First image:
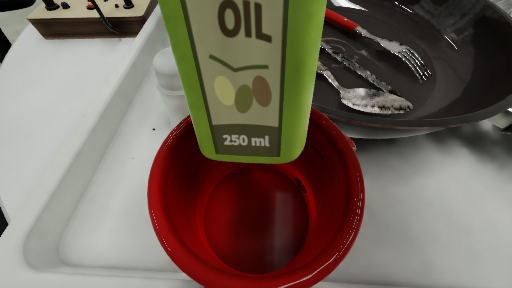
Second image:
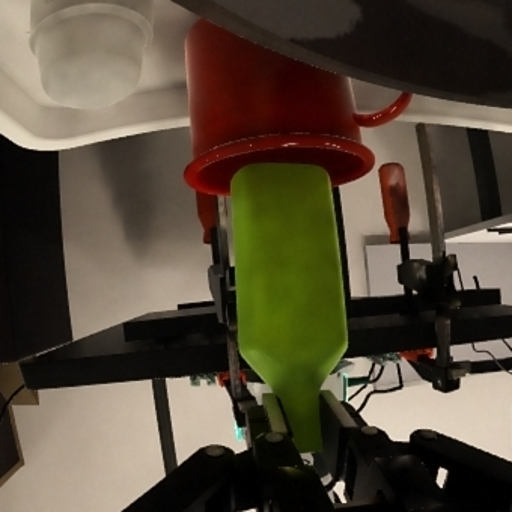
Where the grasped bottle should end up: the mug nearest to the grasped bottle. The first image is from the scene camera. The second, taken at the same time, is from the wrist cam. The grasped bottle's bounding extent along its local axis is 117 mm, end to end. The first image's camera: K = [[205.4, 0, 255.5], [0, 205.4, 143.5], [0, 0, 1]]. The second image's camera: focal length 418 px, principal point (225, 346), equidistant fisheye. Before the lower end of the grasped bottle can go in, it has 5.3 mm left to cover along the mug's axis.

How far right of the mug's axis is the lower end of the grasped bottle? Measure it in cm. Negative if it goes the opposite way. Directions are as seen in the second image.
-0.03
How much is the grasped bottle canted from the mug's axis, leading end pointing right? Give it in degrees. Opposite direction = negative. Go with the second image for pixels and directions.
1
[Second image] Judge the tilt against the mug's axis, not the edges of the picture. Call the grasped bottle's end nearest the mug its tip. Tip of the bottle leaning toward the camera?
No
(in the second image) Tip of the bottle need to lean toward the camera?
Yes
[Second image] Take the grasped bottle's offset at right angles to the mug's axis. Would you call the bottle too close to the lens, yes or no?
Yes
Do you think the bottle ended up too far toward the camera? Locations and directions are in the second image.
Yes
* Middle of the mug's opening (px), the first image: (255, 167)
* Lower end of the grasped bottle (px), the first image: (252, 139)
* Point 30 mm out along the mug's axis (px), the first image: (256, 122)
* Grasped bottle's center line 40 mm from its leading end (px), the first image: (246, 38)
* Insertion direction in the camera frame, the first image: [-0.01, 0.54, 0.84]
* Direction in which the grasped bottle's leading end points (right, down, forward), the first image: [0.04, 0.75, 0.66]
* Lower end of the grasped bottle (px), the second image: (279, 180)
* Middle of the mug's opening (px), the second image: (280, 175)
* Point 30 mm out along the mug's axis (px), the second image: (287, 236)
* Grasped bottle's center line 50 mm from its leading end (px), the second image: (289, 285)
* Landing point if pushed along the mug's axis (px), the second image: (278, 169)
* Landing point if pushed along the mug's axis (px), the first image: (252, 145)
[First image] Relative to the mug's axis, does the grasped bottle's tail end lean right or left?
Left
